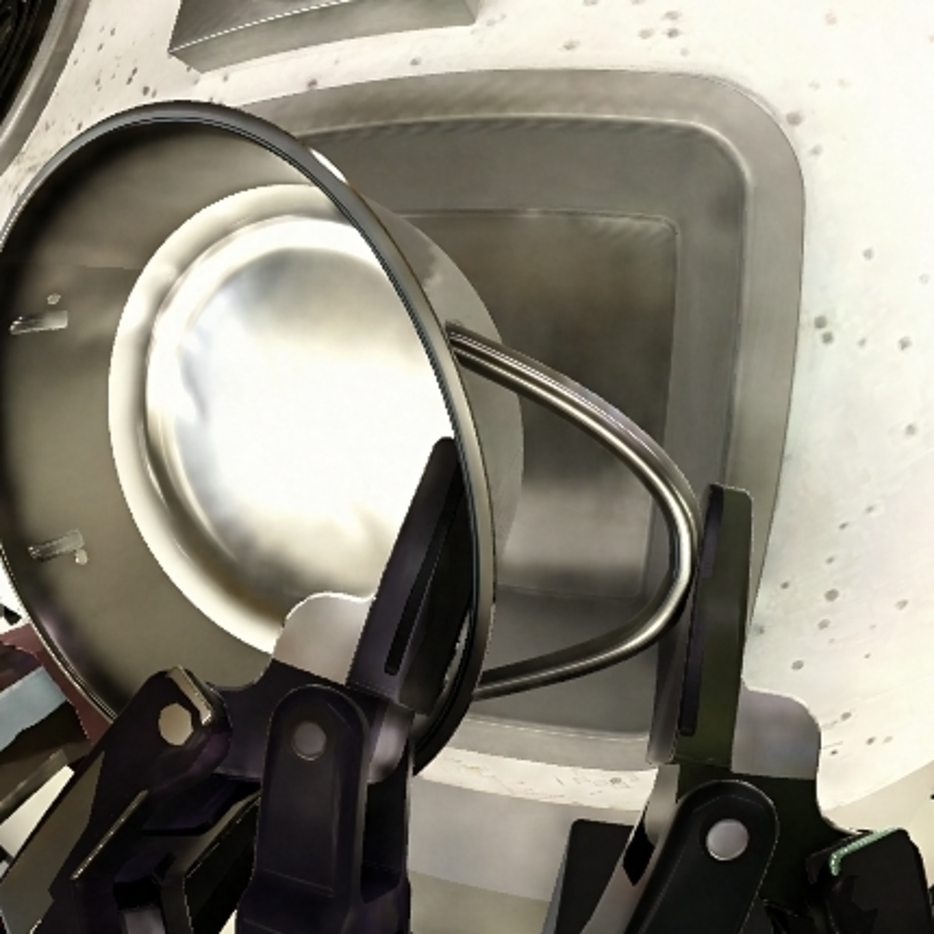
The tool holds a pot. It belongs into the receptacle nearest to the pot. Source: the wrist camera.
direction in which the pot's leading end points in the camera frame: [0.12, -0.23, 0.97]
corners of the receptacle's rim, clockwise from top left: (62, 194), (751, 134), (673, 741), (88, 599)
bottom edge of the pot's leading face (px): (371, 615)
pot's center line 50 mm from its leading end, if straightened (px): (160, 483)
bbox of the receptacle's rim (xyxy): [62, 134, 751, 741]
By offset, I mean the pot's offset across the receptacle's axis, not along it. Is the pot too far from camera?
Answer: No
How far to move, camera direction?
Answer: 9.0 mm away from the camera.
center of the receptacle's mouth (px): (280, 432)
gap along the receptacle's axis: 3.9 mm
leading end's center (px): (300, 432)
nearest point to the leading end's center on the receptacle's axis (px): (272, 434)
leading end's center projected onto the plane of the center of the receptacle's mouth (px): (308, 429)
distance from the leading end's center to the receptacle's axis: 9.1 mm
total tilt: 2 degrees
